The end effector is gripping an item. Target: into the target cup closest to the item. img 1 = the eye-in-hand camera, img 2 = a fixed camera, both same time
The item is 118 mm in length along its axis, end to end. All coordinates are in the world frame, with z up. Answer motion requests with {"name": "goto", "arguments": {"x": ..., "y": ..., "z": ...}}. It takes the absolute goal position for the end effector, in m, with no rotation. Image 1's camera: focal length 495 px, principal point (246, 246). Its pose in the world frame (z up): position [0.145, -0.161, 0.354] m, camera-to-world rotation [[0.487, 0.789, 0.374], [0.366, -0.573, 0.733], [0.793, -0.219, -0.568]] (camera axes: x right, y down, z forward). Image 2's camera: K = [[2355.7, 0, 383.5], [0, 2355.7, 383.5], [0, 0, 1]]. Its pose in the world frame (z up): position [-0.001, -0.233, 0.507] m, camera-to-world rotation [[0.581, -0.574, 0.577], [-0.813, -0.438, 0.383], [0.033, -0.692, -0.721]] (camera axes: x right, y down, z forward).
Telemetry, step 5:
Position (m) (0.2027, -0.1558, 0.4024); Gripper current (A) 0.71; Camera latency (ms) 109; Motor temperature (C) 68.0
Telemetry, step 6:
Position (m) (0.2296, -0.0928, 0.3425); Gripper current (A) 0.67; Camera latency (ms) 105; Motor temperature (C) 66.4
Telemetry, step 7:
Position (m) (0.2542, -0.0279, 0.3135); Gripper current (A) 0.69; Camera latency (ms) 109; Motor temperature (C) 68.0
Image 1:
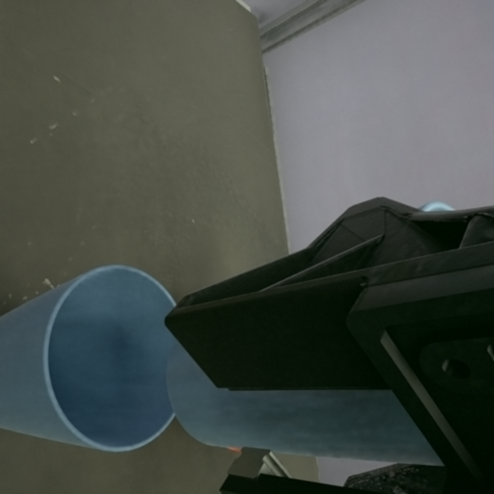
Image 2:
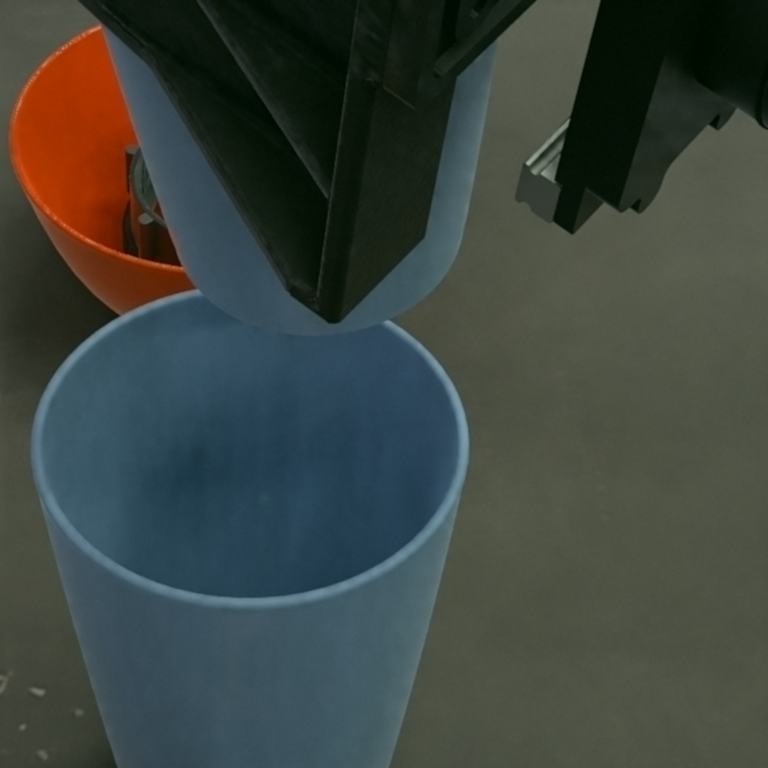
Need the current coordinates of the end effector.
(0.2542, -0.0279, 0.3135)
